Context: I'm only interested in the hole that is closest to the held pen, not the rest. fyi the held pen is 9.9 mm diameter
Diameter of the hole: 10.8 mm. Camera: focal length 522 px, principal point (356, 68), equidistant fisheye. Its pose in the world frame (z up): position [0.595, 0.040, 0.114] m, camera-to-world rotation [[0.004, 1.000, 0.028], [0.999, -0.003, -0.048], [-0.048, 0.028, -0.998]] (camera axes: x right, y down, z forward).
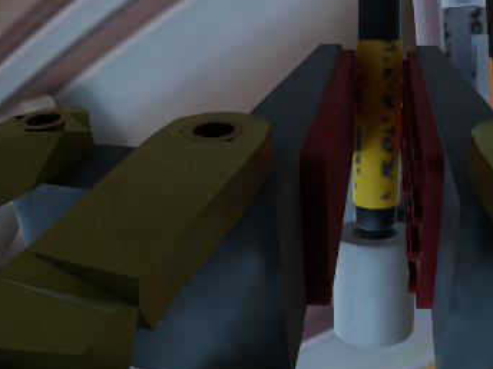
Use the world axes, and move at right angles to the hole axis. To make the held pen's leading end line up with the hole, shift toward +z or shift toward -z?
-z

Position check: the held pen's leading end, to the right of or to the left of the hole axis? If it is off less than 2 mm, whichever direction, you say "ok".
ok

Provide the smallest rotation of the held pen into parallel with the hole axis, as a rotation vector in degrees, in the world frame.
[0, -1, 1]

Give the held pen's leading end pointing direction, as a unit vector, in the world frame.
[1.00, -0.02, -0.01]

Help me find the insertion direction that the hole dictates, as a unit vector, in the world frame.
[1.00, 0.00, 0.00]

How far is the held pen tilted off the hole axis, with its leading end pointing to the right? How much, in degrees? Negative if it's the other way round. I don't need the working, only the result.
-1

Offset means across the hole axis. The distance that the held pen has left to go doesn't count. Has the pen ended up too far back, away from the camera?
No

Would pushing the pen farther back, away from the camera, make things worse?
No

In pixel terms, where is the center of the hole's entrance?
(374, 232)

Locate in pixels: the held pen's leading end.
(375, 225)

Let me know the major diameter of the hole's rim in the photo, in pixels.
46 px

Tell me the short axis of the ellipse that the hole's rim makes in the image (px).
15 px

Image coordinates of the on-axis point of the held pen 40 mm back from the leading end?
(378, 42)

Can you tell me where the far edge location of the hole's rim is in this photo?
(374, 224)

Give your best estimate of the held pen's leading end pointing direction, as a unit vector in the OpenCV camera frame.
[-0.01, 1.00, 0.04]

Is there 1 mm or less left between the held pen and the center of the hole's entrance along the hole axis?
no

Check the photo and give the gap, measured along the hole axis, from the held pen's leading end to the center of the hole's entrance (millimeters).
4.7 mm

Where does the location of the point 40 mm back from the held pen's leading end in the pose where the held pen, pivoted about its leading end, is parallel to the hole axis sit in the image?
(375, 42)

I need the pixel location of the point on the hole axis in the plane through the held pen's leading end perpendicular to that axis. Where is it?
(374, 213)

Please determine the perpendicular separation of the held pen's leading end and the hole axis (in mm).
8.9 mm
